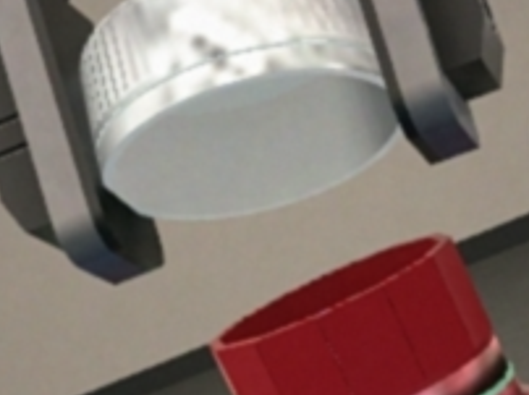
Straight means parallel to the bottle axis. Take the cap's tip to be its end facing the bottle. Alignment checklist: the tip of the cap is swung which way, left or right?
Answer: left
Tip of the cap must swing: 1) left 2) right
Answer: 2
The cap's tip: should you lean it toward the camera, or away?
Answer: away
